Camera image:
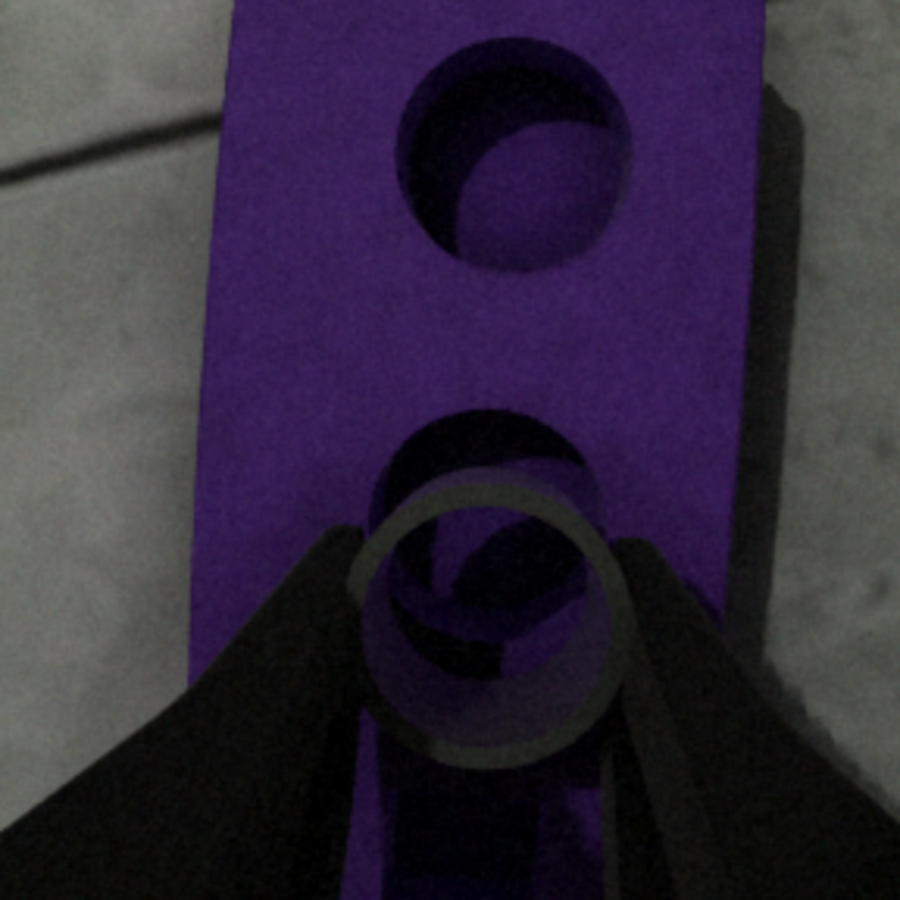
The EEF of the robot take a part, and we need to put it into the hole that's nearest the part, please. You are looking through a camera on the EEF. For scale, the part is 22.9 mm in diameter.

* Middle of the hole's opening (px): (486, 527)
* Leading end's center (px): (487, 583)
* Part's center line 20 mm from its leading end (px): (485, 620)
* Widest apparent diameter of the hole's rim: 238 px
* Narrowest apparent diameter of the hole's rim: 232 px
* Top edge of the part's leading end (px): (487, 466)
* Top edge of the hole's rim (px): (486, 408)
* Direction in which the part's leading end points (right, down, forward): [0.00, 0.08, 1.00]
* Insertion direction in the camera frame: [0.02, 0.01, 1.00]
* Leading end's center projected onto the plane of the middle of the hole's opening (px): (488, 577)
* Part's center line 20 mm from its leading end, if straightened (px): (481, 636)
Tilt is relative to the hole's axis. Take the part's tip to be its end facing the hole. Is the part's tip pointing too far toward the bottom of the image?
Yes
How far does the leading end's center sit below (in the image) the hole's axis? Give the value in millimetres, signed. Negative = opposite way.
5
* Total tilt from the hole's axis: 4 degrees
